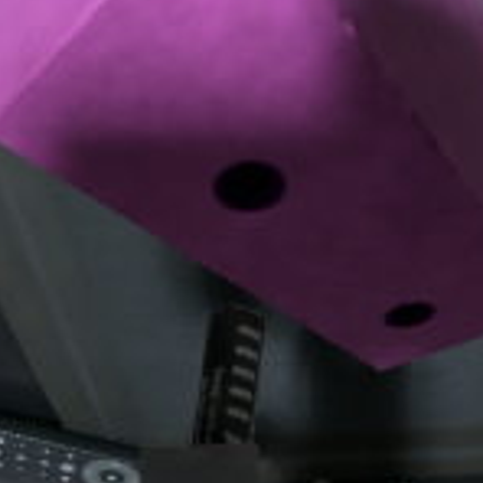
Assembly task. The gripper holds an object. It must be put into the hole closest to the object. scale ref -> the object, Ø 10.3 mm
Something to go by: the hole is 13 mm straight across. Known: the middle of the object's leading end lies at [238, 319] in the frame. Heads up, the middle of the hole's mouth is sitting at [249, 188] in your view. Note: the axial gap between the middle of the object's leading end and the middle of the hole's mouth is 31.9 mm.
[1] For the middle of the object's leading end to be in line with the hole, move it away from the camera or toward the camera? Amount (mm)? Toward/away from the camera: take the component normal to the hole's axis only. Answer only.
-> away, 11.5 mm

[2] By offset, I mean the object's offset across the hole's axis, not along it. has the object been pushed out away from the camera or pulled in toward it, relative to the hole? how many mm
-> pulled in toward the camera, 11.5 mm

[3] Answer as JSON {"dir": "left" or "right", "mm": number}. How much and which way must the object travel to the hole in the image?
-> {"dir": "right", "mm": 3.2}

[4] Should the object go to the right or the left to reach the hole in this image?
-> The right

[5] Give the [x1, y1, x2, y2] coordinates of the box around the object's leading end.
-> [209, 303, 267, 334]

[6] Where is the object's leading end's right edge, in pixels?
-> [267, 323]

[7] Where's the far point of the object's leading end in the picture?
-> [239, 334]
